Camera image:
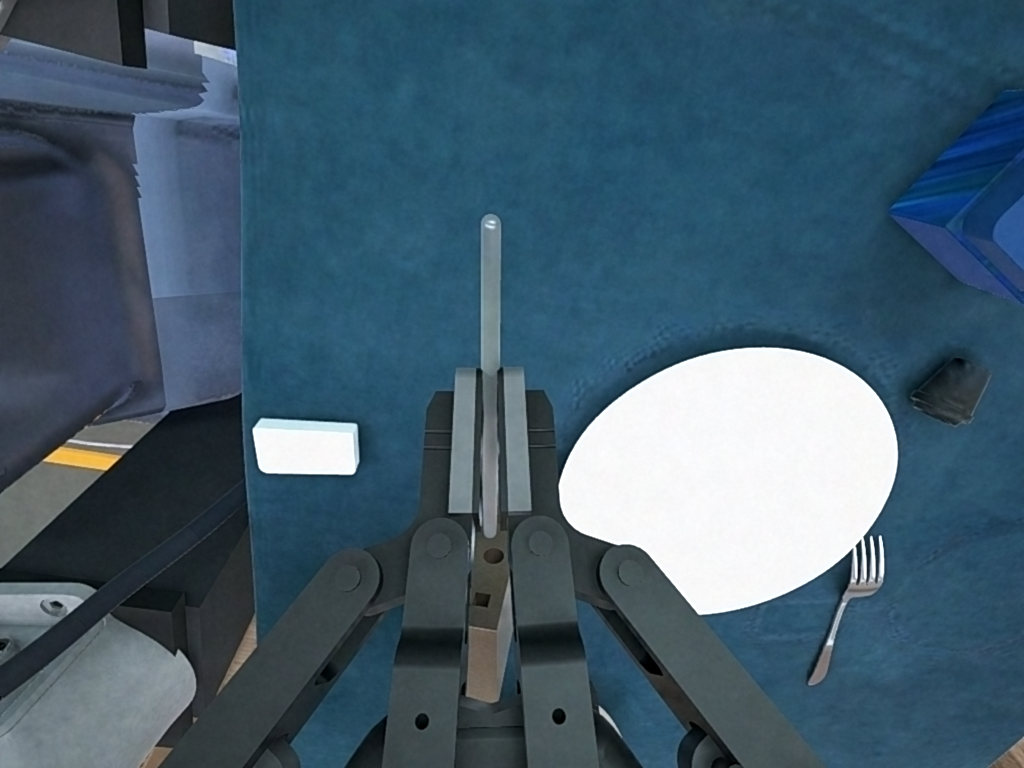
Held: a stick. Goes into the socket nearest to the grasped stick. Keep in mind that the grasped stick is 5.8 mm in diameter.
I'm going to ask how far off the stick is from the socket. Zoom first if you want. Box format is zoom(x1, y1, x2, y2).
zoom(410, 450, 540, 580)
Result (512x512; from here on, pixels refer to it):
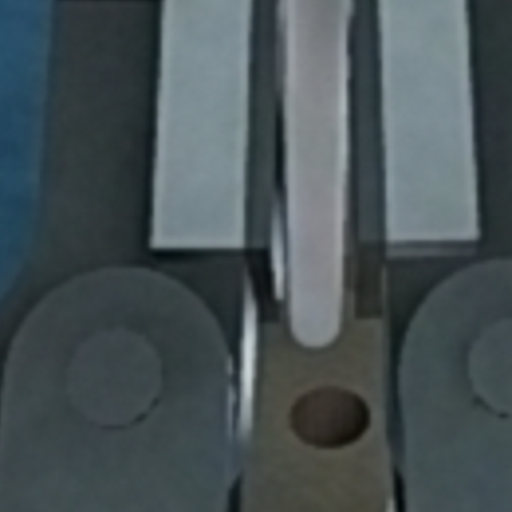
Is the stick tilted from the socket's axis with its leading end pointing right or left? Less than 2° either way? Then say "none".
none
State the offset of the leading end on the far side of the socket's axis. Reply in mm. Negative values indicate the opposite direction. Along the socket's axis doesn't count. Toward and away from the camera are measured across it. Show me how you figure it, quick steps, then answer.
Leading end at [315, 325], socket at [329, 417]
Gap along the axis ≈ 13.2 mm
Pushed straight in, it lands at [316, 407]
Its miss has a component of 10.5 px farther from the camera
Scale that way ≈ 6.27 px/mm
Offset = 10.5 / 6.27 = 1.7 mm
Final answer: 1.7
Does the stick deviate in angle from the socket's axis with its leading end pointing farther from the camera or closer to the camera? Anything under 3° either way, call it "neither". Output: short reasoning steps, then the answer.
If it were straight, the stick would be seen about 46° from end-on
It's seen about 17° from end-on
Its tail end leans 46 - 17 = 29° closer to the camera, so its leading end points farther from the camera
Final answer: Farther
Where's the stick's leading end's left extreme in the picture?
[290, 325]
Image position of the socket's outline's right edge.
[371, 416]
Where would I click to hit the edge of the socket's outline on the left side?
[288, 418]
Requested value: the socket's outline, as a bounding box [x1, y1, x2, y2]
[288, 386, 371, 449]
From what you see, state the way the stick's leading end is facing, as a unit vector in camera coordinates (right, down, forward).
[-0.04, 0.55, 0.83]
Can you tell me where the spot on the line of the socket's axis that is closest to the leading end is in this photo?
[329, 335]
